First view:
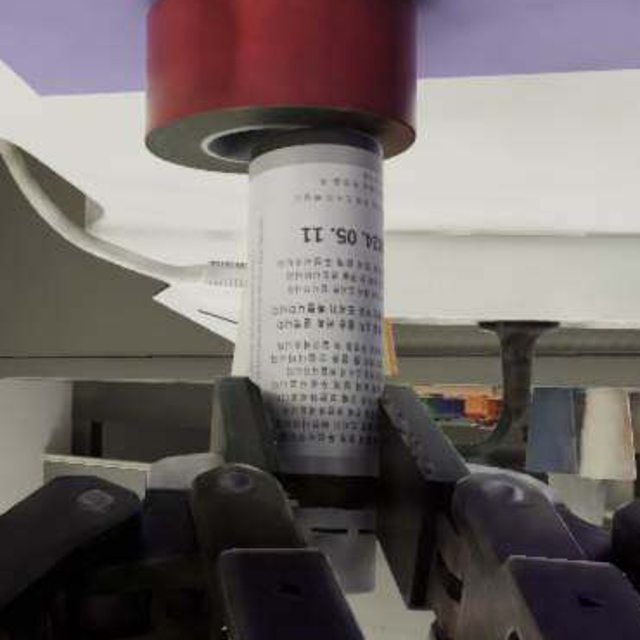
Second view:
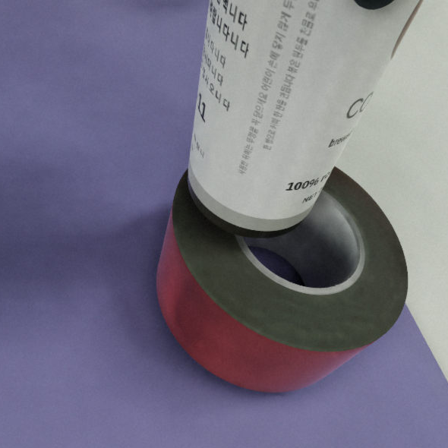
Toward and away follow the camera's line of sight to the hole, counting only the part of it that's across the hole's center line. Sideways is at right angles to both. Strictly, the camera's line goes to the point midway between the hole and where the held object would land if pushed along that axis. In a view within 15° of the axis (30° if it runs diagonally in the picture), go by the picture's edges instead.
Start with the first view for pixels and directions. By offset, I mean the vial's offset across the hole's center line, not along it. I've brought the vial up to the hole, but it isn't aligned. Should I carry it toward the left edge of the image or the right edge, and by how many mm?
The left edge, 7.0 mm
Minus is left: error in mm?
7.0 mm
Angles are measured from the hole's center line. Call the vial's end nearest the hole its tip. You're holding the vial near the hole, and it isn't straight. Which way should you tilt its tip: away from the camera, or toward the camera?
toward
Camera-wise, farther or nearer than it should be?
Nearer
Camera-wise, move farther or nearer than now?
Farther
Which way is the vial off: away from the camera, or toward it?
toward
